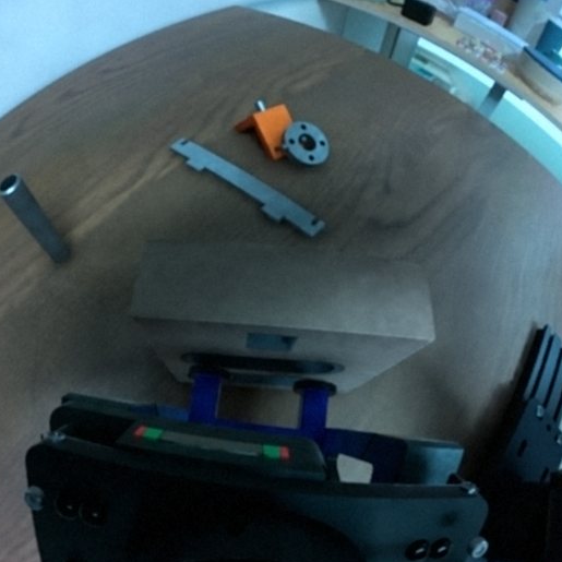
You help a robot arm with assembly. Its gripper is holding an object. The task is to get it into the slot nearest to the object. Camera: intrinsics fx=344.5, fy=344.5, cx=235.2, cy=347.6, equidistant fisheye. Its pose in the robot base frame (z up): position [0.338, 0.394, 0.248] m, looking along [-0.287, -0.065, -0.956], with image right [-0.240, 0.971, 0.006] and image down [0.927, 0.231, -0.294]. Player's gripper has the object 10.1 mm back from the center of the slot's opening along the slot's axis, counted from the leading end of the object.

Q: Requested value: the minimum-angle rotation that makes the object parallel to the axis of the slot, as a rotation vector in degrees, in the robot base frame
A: [0, 0, 4]
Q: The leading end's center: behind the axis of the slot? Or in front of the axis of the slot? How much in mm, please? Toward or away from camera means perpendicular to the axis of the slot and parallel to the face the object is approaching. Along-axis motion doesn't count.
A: Unclear from this view: probably between 14 mm in front and 4 mm in front. A closer look or another angle would help.
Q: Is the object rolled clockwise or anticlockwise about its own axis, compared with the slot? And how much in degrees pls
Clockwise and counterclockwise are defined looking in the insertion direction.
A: 0.2° anticlockwise
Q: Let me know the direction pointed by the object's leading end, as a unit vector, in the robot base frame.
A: [-0.99, -0.10, 0.00]
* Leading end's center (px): (262, 378)
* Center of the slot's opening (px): (263, 364)
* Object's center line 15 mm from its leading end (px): (259, 408)
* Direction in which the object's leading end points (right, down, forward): [0.14, -0.95, 0.29]
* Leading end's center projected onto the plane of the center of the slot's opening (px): (264, 358)
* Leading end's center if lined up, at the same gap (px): (262, 383)
